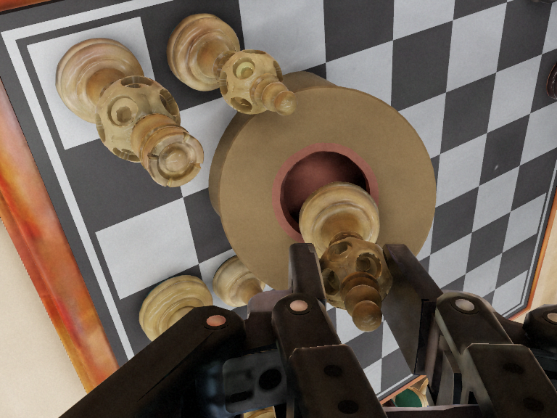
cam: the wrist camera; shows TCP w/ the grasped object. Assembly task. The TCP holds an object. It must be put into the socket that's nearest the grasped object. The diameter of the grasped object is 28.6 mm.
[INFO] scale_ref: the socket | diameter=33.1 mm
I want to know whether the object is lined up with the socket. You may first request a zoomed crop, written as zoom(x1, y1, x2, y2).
zoom(190, 130, 460, 400)
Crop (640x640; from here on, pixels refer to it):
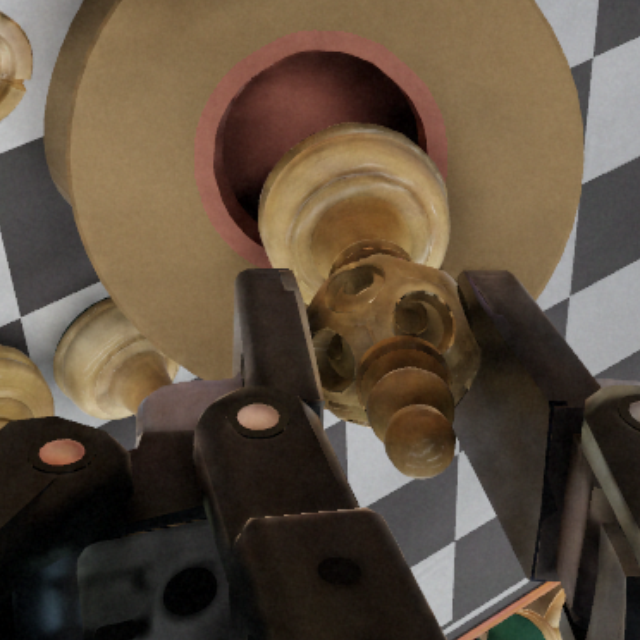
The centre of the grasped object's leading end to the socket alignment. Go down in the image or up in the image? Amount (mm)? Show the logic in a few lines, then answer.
Leading end at (352, 211), socket at (320, 158)
Gap along the axis ≈ 5.2 mm
Pushed straight in, it lands at (352, 206)
Its miss has a component of 48.1 px down in the image
Scale that way ≈ 6.42 px/mm
Offset = 48.1 / 6.42 = 7.5 mm
So: up, 7.5 mm
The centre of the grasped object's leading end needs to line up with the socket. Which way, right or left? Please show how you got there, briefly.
Leading end at (352, 211), socket at (320, 158)
Gap along the axis ≈ 5.2 mm
Pushed straight in, it lands at (352, 206)
Its miss has a component of 31.9 px right
Scale that way ≈ 6.49 px/mm
Offset = 31.9 / 6.49 = 4.9 mm
So: left
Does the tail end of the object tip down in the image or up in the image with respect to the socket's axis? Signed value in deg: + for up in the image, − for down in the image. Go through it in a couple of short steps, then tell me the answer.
Leading end at (352, 211)
50 mm back along its center line: (401, 369)
If it were straight, that would be at (362, 269)
The difference has a component of 102.4 px down in the image
At about 8.61 px/mm, that's 102.4 / 8.61 = 11.9 mm
Its tail end leans asin(11.9 / 50) = 14° that way, so its leading end points up in the image
So: -14
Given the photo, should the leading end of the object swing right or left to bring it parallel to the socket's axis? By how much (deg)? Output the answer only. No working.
right, 5 deg
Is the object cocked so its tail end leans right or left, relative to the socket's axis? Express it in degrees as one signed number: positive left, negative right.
-5
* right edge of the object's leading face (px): (448, 209)
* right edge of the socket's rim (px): (430, 159)
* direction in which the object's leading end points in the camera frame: [-0.01, -0.35, 0.94]
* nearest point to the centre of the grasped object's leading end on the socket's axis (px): (320, 161)
